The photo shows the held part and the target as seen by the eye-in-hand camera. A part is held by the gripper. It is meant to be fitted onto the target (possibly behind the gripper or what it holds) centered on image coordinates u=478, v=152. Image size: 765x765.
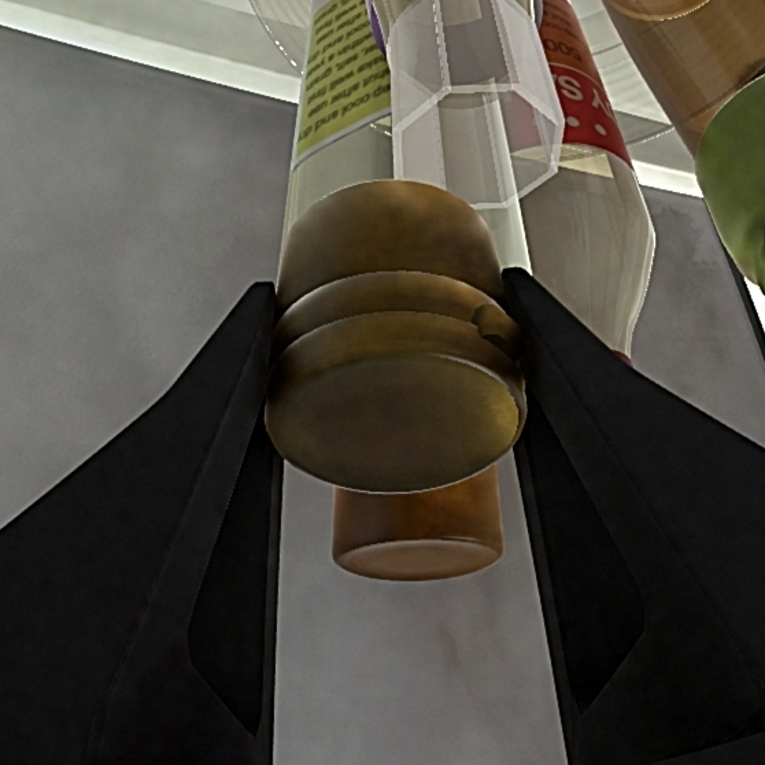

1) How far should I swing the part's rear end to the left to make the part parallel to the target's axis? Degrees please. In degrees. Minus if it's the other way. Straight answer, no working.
2

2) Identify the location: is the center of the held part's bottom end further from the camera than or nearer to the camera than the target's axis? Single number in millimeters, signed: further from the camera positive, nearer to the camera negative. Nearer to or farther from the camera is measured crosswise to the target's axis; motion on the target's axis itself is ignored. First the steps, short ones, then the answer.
Leading end at [389, 263], target at [478, 152]
Gap along the axis ≈ 10.3 mm
Pushed straight on, it lands at [388, 215]
Its miss has a component of 56.3 px further from the camera
Scale that way ≈ 4.32 px/mm
Offset = 56.3 / 4.32 = 13.0 mm
Answer: 13.0

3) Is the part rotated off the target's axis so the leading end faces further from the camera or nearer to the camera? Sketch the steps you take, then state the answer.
Leading end at [389, 263]
30 mm back along its center line: [395, 413]
If it were straight, that would be at [391, 432]
The difference has a component of 16.2 px nearer to the camera
At about 3.35 px/mm, that's 16.2 / 3.35 = 4.8 mm
Its rear end leans asin(4.8 / 30) = 9° that way, so its leading end points further from the camera
Answer: further
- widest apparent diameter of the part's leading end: 213 px
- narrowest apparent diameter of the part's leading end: 158 px
